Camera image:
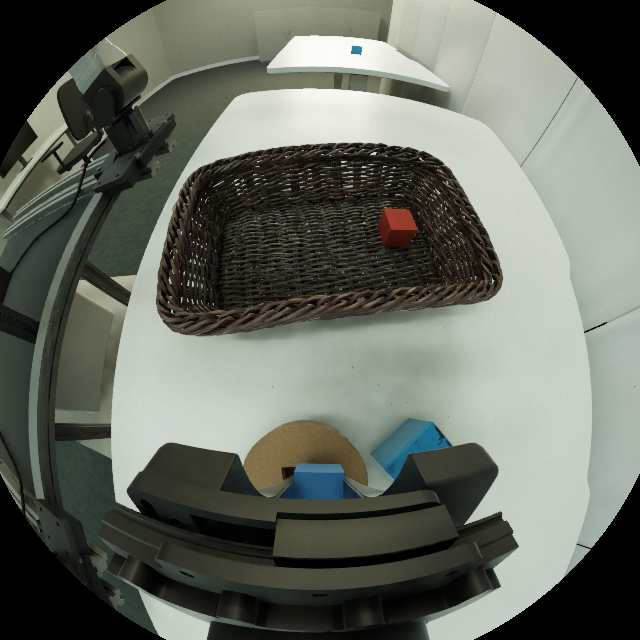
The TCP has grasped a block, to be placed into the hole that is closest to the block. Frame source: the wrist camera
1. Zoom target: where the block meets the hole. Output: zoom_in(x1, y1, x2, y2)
zoom_in(240, 410, 360, 530)
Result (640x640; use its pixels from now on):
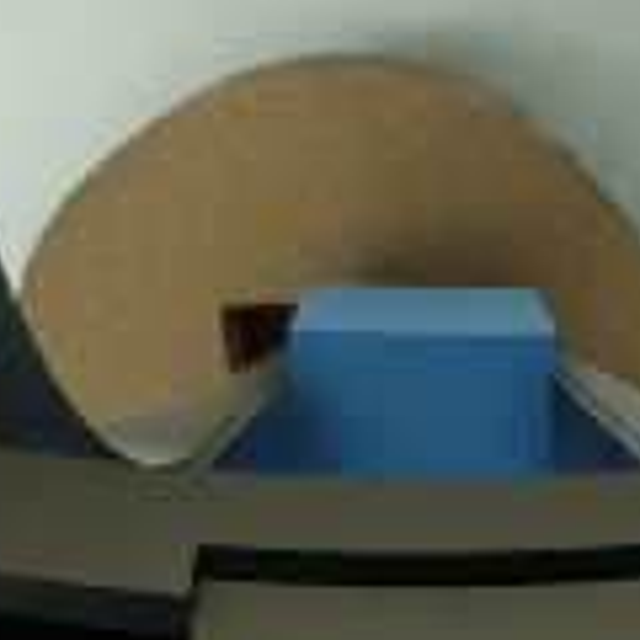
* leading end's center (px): [418, 391]
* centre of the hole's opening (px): [340, 399]
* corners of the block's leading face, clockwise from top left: [306, 282], [535, 287], [529, 491], [302, 487]
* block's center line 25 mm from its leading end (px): [420, 446]
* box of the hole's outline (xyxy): [219, 292, 460, 497]
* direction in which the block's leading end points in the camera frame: [-0.02, 0.39, 0.92]
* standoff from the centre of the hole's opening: 12.7 mm
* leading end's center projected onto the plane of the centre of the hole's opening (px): [417, 361]
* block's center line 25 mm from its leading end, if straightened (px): [421, 462]
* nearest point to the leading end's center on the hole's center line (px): [336, 431]
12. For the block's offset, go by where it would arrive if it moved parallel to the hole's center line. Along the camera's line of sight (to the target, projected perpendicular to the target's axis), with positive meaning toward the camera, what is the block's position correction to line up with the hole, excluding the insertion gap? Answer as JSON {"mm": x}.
{"mm": -6.5}
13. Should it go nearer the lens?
No
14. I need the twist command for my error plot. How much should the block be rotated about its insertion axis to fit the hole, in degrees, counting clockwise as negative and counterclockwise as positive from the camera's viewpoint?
7°
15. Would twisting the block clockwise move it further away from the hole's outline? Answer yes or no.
Yes
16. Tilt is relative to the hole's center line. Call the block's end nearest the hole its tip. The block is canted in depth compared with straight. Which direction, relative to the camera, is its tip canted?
Away from the camera
